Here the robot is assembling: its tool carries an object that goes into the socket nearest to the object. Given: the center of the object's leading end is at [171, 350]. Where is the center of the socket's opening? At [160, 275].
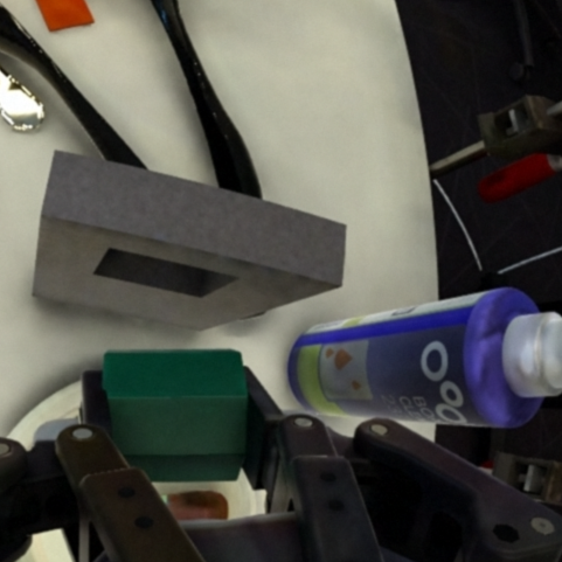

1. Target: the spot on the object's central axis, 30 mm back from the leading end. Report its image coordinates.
[170, 449]
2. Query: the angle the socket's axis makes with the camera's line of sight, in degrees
76 degrees
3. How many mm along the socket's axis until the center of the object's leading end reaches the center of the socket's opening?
25 mm
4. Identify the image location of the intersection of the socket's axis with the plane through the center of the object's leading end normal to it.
[148, 350]
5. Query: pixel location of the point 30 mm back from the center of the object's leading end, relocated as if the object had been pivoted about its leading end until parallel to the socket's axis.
[152, 450]
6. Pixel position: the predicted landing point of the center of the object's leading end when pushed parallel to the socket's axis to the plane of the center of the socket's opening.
[184, 271]
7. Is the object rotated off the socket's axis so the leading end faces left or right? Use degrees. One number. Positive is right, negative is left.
-10
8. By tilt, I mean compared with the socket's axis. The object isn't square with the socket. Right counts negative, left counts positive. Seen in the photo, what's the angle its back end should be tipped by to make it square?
10°
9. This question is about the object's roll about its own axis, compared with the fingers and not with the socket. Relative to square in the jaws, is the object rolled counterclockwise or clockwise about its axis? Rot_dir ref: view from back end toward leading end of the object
counterclockwise
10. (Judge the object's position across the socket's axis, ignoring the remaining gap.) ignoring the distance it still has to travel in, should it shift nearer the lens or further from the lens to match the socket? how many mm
further from the lens, 10 mm
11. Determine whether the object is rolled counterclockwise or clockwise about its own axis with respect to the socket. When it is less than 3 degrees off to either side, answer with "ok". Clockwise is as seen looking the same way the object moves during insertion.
counterclockwise
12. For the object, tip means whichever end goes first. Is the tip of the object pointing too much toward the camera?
Yes
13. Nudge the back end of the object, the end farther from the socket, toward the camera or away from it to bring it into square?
Toward the camera
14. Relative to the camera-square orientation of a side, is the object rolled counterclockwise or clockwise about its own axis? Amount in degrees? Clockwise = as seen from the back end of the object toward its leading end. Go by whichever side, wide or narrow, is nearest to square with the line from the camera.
clockwise, 4 degrees
